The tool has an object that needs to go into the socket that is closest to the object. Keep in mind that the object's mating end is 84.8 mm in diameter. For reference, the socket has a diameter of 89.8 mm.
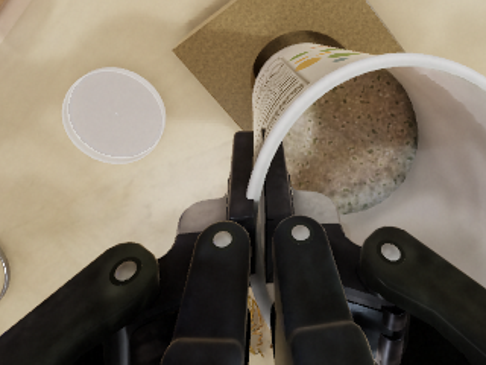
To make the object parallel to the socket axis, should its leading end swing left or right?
Right
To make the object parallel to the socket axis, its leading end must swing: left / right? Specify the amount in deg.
7.2 degrees right
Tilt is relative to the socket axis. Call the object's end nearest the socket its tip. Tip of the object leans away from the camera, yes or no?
Yes
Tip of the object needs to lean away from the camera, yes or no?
No
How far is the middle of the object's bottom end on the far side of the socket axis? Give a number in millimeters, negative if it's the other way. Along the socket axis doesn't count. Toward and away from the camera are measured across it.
1.2
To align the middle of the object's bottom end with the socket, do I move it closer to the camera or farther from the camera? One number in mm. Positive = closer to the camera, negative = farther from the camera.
1.2
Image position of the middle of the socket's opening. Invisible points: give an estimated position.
(304, 82)
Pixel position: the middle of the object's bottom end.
(308, 99)
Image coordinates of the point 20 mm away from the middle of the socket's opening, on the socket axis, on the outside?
(305, 93)
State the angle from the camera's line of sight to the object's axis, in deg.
13.9
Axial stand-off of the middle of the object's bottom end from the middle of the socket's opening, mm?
Can't tell exactly at this size: about 12 to 43 mm. A closer look would help.
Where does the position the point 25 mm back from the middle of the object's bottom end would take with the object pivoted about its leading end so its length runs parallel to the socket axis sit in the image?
(310, 117)
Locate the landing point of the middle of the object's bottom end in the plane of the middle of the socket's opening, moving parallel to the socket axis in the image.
(305, 83)
